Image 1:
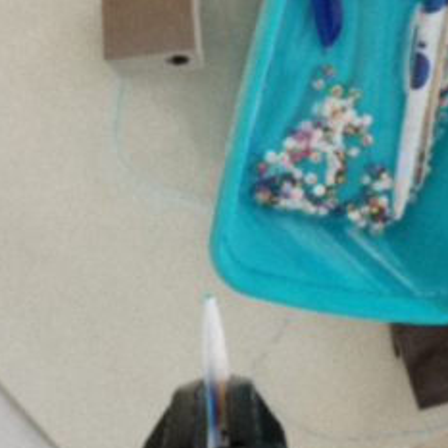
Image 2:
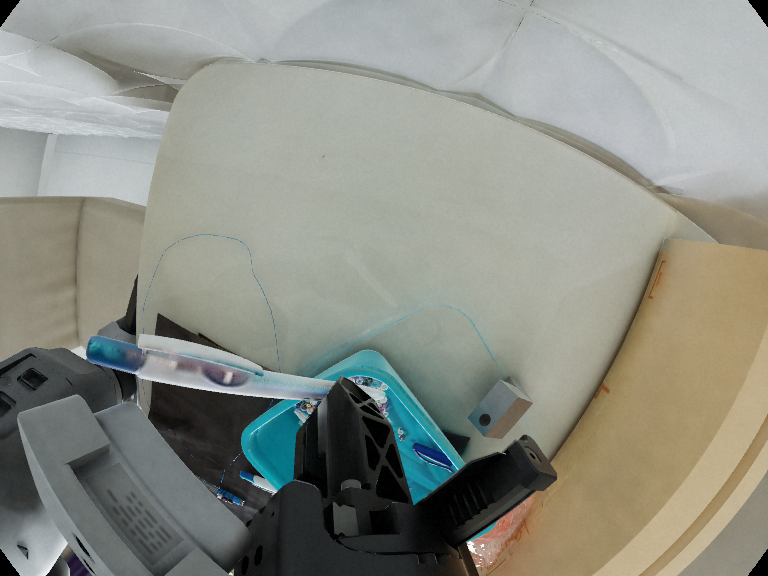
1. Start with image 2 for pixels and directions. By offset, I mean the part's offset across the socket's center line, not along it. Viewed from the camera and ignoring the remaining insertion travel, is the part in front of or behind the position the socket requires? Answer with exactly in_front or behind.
behind
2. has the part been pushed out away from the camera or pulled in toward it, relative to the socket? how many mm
pushed out away from the camera, 8.5 mm
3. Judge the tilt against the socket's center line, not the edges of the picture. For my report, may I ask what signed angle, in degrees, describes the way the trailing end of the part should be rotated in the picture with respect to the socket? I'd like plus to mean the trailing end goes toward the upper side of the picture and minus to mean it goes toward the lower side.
+8°
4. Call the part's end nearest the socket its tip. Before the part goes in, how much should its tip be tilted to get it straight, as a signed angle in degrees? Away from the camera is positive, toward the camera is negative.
-9°
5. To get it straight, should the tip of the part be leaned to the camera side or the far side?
Lean it 9° to the camera side.
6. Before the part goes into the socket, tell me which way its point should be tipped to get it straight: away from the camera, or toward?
Toward
